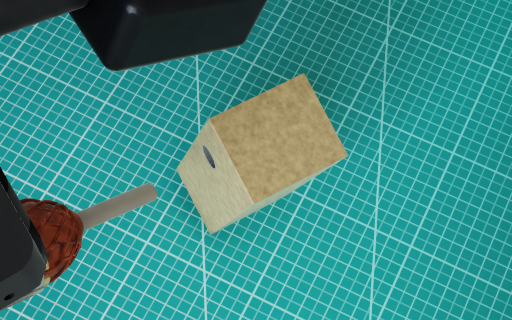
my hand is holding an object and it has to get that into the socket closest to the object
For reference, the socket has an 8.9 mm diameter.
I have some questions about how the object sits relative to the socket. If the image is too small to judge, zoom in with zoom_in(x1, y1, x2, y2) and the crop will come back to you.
zoom_in(80, 70, 270, 260)
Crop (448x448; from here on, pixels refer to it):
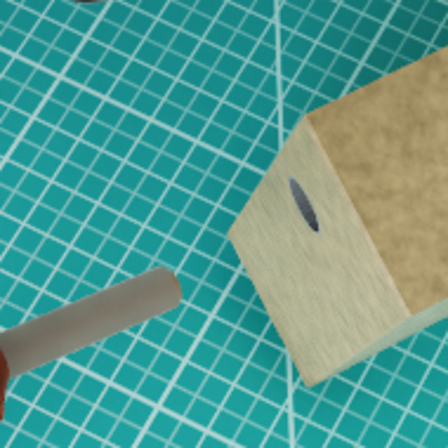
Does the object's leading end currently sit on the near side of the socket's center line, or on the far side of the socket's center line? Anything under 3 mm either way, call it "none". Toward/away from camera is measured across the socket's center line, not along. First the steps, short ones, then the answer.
Leading end at (173, 284), socket at (304, 205)
Gap along the axis ≈ 23.2 mm
Pushed straight in, it lands at (312, 215)
Its miss has a component of 2.5 px to the near side
Scale that way ≈ 1.43 px/mm
Offset = 2.5 / 1.43 = 1.7 mm
Answer: none
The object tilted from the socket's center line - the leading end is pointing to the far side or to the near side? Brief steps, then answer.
If it were straight, the object would be seen about 82° from end-on
It's seen about 68° from end-on
Its back end leans 82 - 68 = 14° to the near side, so its leading end points to the far side
Answer: Far side
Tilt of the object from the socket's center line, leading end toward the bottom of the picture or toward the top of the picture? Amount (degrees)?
3° down
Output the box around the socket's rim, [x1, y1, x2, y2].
[289, 177, 318, 232]
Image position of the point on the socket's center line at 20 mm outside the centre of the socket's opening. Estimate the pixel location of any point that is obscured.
(184, 264)
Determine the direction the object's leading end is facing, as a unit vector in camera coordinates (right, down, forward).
[0.81, -0.35, 0.48]
